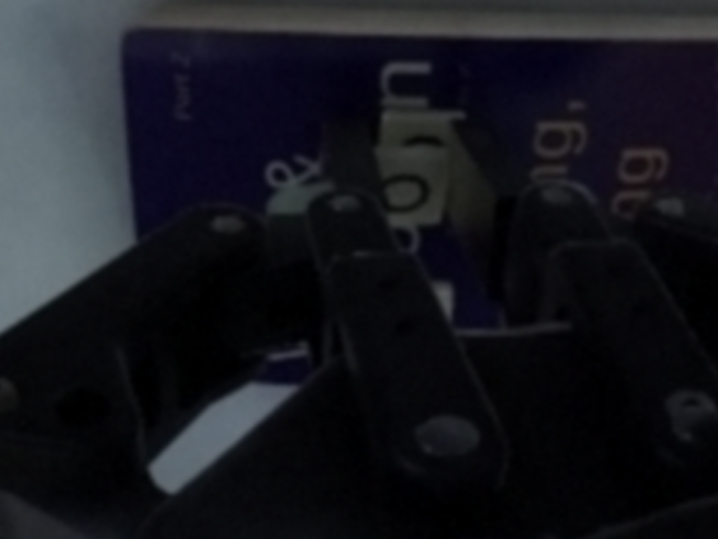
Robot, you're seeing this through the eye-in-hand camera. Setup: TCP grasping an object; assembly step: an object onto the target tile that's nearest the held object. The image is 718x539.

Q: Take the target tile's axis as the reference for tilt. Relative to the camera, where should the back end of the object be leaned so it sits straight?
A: Toward the camera
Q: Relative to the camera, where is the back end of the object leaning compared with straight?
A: Away from the camera
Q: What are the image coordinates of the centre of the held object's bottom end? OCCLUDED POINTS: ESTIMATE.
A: [400, 181]
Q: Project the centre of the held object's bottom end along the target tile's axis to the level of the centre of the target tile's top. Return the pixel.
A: [398, 161]
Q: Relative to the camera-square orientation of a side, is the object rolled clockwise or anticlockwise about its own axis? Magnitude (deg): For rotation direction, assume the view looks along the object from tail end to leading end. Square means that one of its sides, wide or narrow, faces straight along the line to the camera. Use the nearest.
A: 15° clockwise
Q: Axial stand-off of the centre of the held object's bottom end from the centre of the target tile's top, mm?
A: 9.2 mm
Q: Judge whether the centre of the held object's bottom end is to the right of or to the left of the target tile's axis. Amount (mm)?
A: 5.6 mm left
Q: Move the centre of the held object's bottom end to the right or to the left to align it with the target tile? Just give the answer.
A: Right
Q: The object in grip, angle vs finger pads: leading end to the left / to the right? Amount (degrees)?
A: Unclear from this view: somewhere between 12° left and 29° right. A closer look or another angle would help.
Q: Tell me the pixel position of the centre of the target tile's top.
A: [423, 156]
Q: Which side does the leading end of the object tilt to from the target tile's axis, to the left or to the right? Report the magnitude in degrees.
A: 4° left
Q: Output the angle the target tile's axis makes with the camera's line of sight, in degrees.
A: 27
